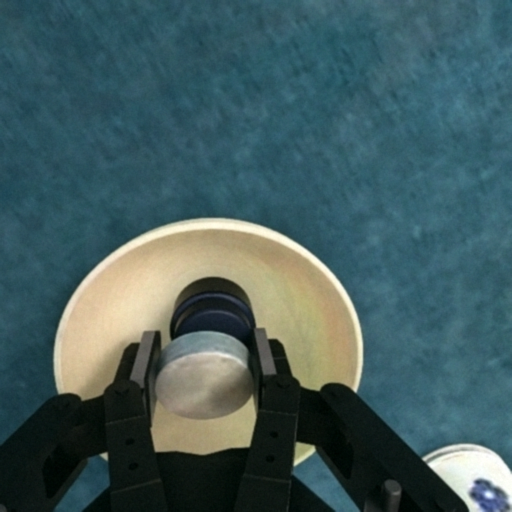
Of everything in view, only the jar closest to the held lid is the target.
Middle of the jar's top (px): [213, 344]
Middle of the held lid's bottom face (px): [205, 365]
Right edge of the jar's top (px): [252, 344]
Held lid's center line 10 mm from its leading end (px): [205, 384]
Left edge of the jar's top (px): [173, 345]
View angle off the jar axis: 30°
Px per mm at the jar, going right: 2.3
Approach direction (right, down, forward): [-0.10, -0.32, 0.94]
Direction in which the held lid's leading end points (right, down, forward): [-0.09, -0.55, 0.83]
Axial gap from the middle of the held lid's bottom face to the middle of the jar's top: 7 mm
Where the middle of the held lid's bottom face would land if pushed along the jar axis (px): [205, 356]
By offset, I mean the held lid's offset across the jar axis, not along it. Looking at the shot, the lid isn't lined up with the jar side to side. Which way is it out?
Left
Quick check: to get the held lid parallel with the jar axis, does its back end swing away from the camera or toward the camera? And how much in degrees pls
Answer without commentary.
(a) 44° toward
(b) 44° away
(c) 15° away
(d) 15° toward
d
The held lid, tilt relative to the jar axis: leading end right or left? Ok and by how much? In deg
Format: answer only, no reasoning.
Left, 1°
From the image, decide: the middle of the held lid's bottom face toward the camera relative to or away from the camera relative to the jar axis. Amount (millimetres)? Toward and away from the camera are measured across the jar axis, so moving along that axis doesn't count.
Away, 5 mm
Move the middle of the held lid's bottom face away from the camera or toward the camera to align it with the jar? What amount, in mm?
Toward, 5 mm
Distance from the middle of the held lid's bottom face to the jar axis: 6 mm
